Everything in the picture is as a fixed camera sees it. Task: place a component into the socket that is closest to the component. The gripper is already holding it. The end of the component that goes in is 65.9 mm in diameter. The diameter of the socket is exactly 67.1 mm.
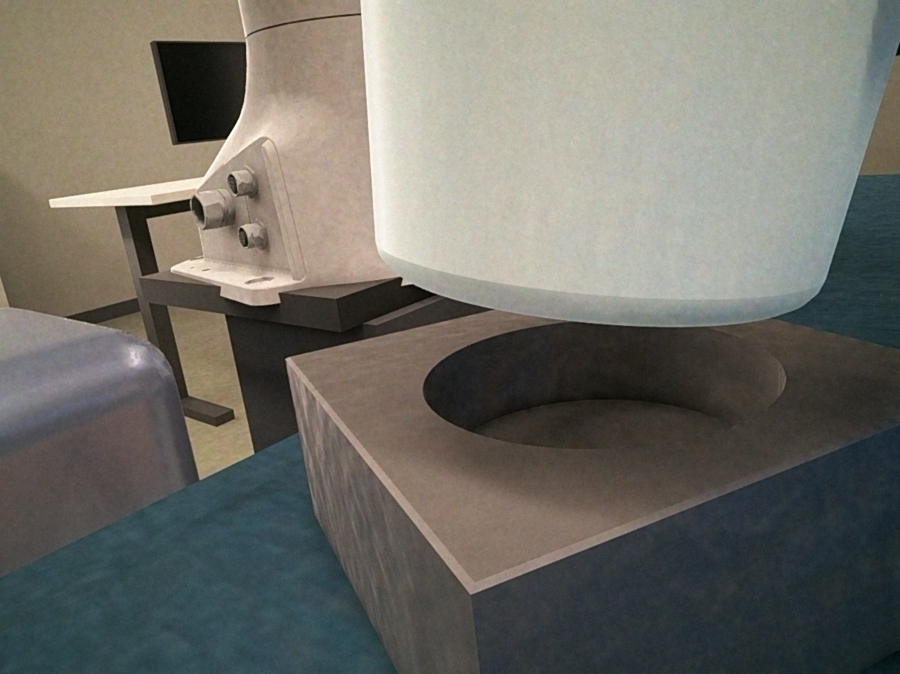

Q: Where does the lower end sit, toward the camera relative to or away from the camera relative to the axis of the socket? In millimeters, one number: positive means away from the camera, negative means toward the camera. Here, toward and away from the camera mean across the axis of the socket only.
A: -24.6
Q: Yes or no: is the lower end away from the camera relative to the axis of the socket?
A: No
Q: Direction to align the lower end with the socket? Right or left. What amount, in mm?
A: Right, 0.5 mm
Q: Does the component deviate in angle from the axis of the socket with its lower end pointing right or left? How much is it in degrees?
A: Left, 9°
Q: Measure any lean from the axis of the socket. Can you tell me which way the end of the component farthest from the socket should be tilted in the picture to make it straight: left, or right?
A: Left
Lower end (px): (585, 273)
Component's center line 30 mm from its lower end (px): (609, 60)
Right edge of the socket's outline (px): (779, 362)
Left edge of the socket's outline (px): (426, 376)
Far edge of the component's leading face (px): (584, 241)
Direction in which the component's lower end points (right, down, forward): [-0.05, 0.95, 0.30]
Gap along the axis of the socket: 24.9 mm
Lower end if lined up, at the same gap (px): (587, 243)
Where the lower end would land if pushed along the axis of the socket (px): (593, 423)
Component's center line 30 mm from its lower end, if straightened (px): (574, 61)
